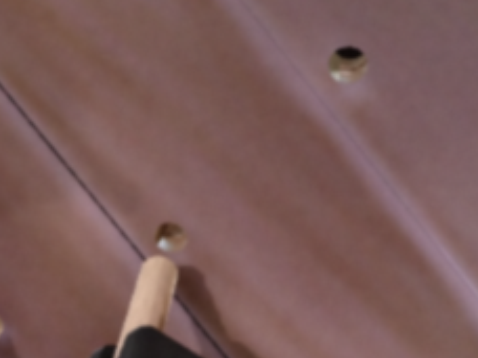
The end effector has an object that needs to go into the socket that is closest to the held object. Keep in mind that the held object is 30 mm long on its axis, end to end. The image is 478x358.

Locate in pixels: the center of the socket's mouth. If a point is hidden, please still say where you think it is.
(170, 237)
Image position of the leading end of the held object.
(160, 268)
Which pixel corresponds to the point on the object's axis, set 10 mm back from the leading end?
(148, 310)
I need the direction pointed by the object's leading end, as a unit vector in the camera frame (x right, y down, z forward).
[0.25, -0.49, 0.83]
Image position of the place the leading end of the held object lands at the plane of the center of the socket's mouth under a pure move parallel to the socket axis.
(171, 243)
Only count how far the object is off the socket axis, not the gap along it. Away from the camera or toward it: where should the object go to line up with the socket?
Toward it
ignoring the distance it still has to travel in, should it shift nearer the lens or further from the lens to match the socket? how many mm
nearer the lens, 1 mm
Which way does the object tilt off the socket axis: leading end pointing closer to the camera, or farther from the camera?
Closer
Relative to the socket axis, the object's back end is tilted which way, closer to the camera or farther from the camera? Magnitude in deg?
7 degrees farther
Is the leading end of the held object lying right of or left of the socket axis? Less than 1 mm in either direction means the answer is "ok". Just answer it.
ok
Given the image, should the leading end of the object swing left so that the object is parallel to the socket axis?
No
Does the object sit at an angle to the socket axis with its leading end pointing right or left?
Left
